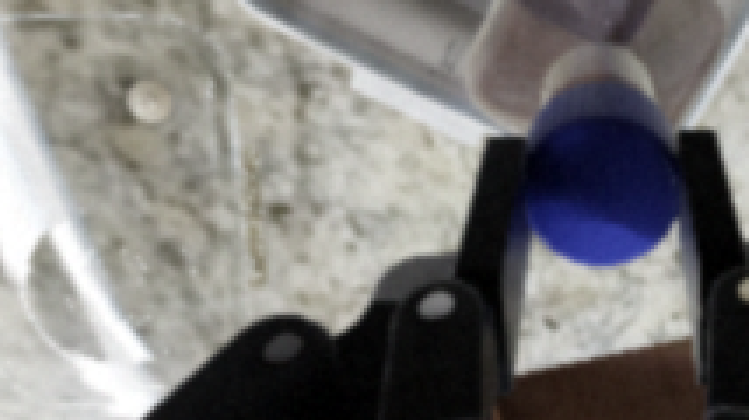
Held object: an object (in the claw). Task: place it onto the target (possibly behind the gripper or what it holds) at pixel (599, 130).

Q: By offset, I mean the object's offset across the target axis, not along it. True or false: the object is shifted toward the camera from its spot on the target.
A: False
